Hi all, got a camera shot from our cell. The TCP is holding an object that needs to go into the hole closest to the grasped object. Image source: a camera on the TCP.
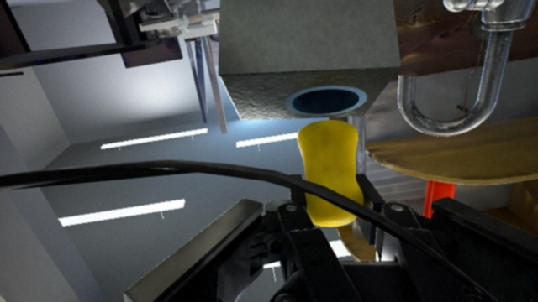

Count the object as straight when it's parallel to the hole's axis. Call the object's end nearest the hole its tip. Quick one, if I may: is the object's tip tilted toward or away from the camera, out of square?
Away
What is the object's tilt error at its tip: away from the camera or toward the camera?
The tip is off by 9° away from the camera.
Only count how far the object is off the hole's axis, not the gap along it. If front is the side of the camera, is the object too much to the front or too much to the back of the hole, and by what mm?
Too much to the back, 16.3 mm.
